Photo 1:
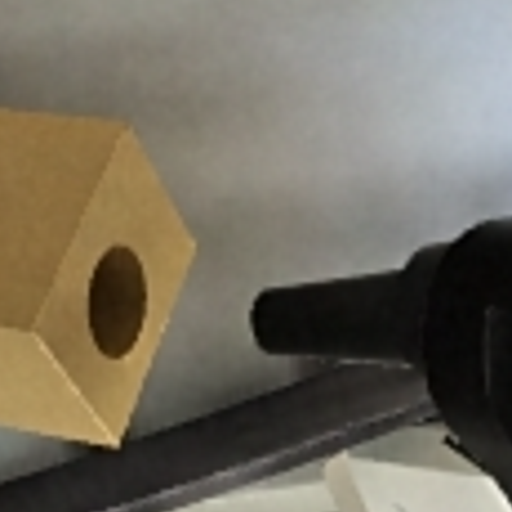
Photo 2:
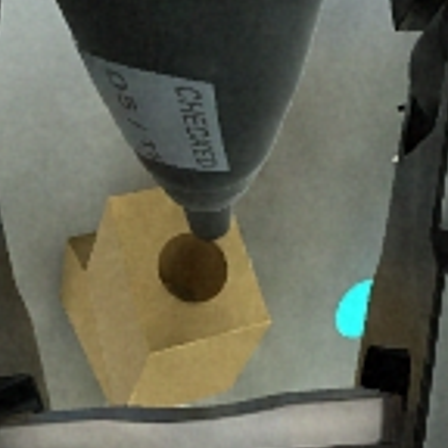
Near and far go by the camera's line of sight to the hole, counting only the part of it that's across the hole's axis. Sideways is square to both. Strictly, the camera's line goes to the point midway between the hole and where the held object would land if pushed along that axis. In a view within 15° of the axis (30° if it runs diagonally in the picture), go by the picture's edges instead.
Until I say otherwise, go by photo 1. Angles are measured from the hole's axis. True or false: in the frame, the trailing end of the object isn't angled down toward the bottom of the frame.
True

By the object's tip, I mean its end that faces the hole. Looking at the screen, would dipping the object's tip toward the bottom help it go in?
No

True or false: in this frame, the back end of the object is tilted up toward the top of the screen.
True

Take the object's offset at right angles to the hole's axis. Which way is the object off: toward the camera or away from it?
Toward the camera, 4.0 mm.

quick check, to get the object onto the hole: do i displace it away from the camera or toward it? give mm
away from the camera, 4.0 mm

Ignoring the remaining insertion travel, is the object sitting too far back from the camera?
No.

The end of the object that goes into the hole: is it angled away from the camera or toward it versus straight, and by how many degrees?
Away from the camera, 16°

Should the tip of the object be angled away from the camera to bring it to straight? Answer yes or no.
no

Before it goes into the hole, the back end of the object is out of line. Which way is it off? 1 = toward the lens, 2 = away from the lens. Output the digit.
1
